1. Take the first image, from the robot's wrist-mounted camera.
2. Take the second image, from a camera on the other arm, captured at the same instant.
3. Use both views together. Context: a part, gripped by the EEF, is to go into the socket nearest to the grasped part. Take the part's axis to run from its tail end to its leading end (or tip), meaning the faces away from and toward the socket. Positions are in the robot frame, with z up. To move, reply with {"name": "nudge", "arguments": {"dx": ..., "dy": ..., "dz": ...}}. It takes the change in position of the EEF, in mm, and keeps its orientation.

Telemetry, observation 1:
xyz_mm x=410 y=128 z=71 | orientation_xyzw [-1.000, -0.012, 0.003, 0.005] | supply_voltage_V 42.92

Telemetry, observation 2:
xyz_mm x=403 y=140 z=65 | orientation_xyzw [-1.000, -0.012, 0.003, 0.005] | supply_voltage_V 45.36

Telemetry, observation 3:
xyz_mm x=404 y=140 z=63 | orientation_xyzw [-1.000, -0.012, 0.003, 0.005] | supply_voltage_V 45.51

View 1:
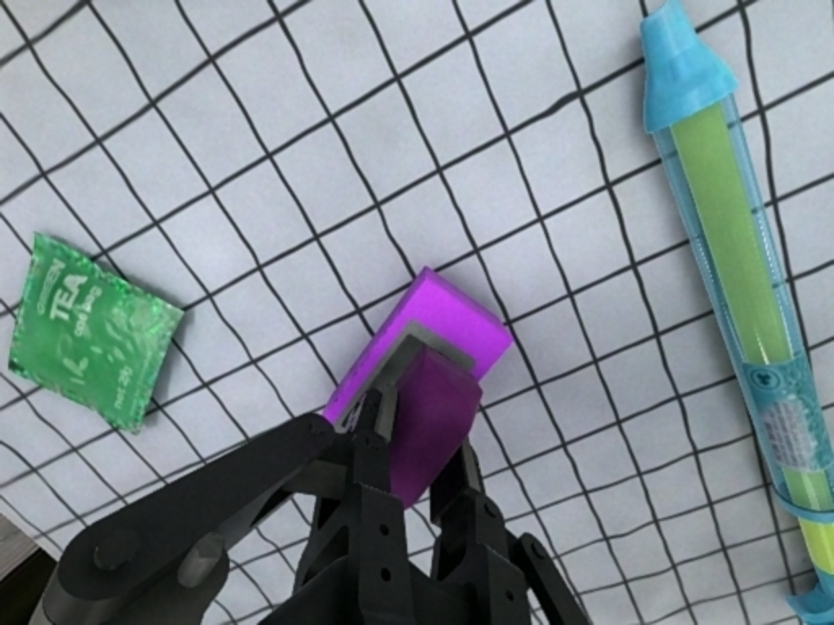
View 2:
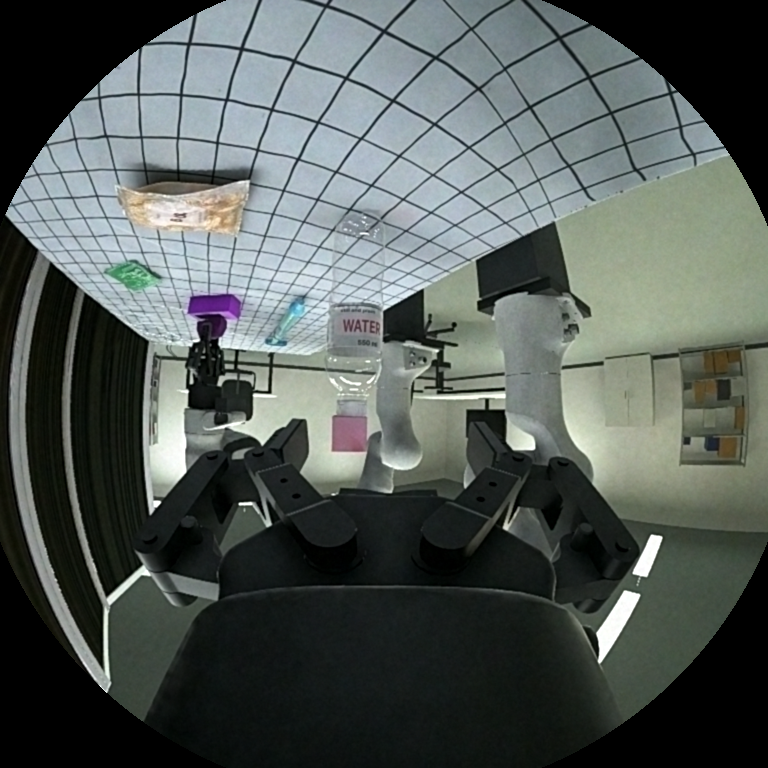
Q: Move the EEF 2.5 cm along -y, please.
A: {"name": "nudge", "arguments": {"dx": 0, "dy": -25, "dz": 0}}
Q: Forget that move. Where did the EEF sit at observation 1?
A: x=410 y=128 z=71
